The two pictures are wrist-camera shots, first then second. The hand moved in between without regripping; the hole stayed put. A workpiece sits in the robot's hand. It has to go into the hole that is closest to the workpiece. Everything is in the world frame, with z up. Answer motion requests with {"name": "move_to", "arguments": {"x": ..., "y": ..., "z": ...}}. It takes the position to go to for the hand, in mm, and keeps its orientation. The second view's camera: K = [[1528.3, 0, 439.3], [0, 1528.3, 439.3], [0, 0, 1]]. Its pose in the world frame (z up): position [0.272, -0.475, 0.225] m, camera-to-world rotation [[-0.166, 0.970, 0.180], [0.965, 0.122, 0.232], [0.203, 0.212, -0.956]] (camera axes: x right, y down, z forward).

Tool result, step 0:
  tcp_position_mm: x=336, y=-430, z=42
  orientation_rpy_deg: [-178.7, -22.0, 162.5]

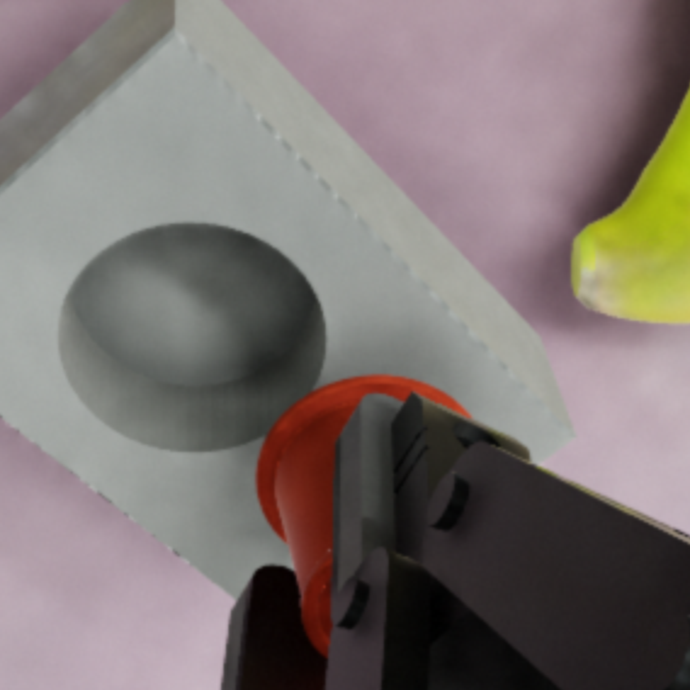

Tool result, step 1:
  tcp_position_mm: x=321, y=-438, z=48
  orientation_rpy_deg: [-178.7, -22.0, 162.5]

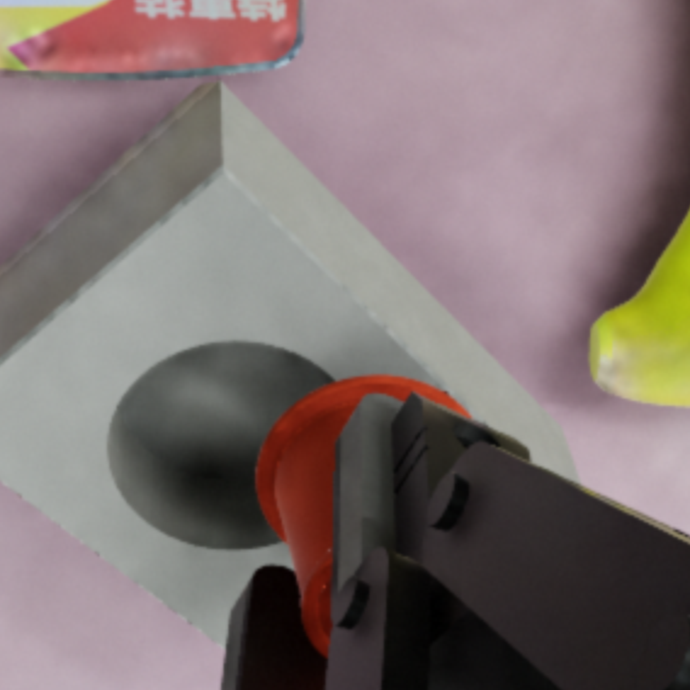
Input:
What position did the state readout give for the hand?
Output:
x=321, y=-438, z=48

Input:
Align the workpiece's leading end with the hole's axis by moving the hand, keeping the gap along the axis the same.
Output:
{"name": "move_to", "arguments": {"x": 325, "y": -455, "z": 46}}
